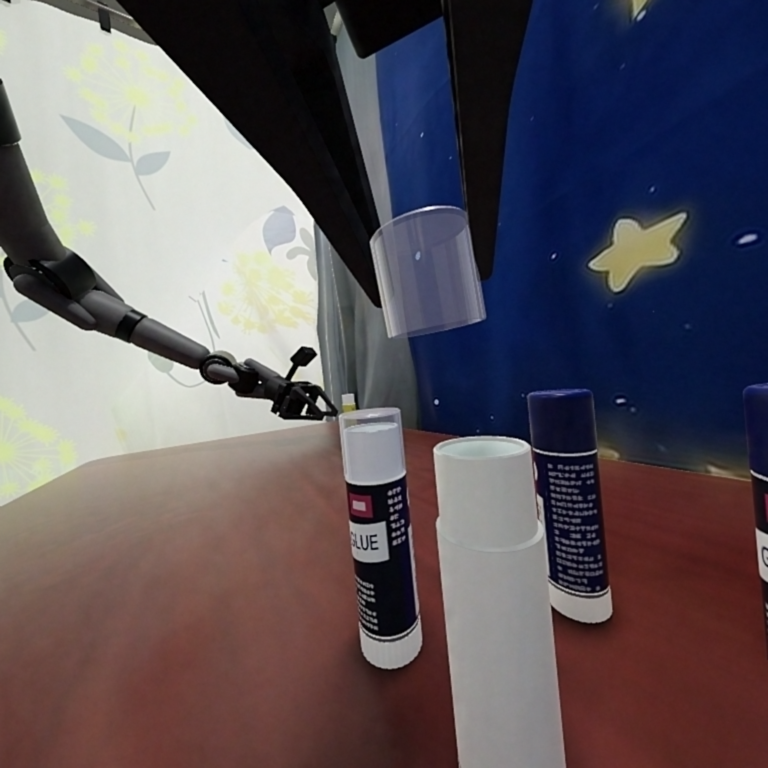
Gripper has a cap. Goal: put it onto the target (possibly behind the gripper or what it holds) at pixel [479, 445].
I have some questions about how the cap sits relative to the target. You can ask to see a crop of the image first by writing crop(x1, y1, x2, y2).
crop(290, 130, 680, 520)
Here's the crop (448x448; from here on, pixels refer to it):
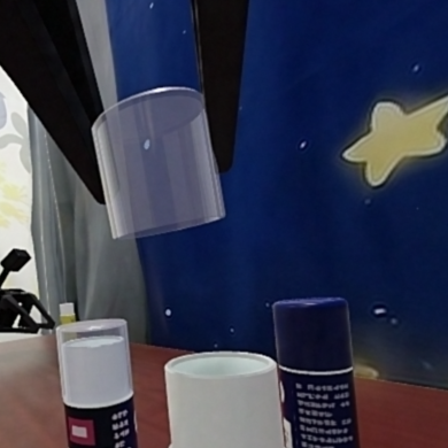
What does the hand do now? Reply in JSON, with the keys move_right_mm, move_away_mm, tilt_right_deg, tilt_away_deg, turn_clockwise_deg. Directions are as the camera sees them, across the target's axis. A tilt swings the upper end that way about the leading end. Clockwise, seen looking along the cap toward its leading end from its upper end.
{"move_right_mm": 8.0, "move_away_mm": -2.7, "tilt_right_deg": 5, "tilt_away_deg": 5, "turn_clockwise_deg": 0}
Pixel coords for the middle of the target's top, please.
(217, 362)
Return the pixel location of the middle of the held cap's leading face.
(167, 228)
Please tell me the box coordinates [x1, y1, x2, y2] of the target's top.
[165, 351, 275, 376]
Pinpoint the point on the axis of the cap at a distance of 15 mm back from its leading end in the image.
(155, 161)
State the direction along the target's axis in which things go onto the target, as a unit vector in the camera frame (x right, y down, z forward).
[0.10, 1.00, 0.01]
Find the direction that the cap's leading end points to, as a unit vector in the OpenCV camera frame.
[0.19, 0.98, 0.08]
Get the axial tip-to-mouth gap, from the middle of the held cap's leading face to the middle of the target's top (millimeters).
30.0 mm
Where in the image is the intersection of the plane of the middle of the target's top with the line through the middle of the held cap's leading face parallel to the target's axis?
(180, 361)
